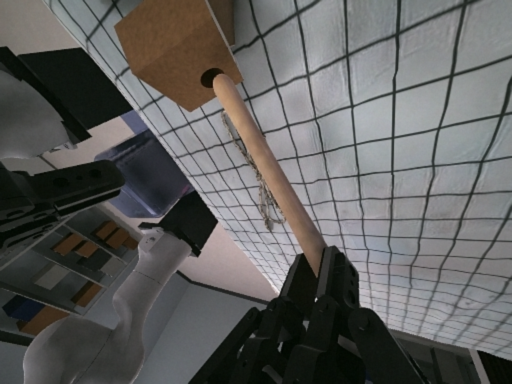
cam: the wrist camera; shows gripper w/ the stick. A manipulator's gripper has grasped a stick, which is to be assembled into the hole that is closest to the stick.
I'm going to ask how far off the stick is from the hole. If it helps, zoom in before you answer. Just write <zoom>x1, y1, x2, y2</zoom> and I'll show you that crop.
<zoom>140, 10, 330, 200</zoom>
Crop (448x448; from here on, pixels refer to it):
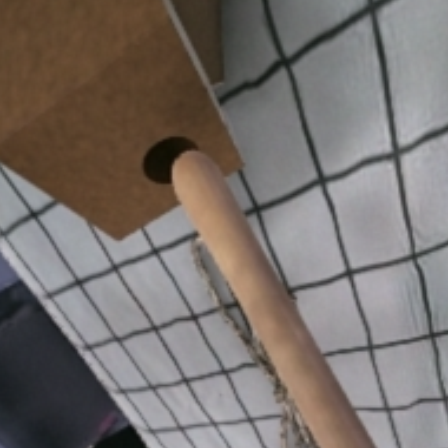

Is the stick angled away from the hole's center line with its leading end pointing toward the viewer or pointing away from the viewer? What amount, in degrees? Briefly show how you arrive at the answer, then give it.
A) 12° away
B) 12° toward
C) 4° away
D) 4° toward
Leading end at [188, 165]
50 mm back along its center line: [255, 284]
If it were straight, that would be at [242, 295]
The difference has a component of 3.9 px toward the viewer
At about 1.12 px/mm, that's 3.9 / 1.12 = 3.5 mm
Its back end leans asin(3.5 / 50) = 4° that way, so its leading end points away from the viewer
=> C

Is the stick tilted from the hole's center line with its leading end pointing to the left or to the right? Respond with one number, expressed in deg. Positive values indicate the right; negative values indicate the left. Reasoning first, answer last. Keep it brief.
Leading end at [188, 165]
50 mm back along its center line: [255, 284]
If it were straight, that would be at [242, 295]
The difference has a component of 15.6 px to the right
At about 2.94 px/mm, that's 15.6 / 2.94 = 5.3 mm
Its back end leans asin(5.3 / 50) = 6° that way, so its leading end points to the left
=> -6

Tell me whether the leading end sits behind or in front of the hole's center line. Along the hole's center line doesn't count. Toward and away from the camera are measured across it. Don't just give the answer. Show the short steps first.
Leading end at [188, 165], hole at [171, 161]
Gap along the axis ≈ 14.8 mm
Pushed straight in, it lands at [172, 128]
Its miss has a component of 30.0 px toward the viewer
Scale that way ≈ 2.1 px/mm
Offset = 30.0 / 2.1 = 14.3 mm
=> in front
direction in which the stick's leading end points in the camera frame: [-0.47, -0.87, 0.12]
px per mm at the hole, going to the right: 2.6
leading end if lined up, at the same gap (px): [186, 196]
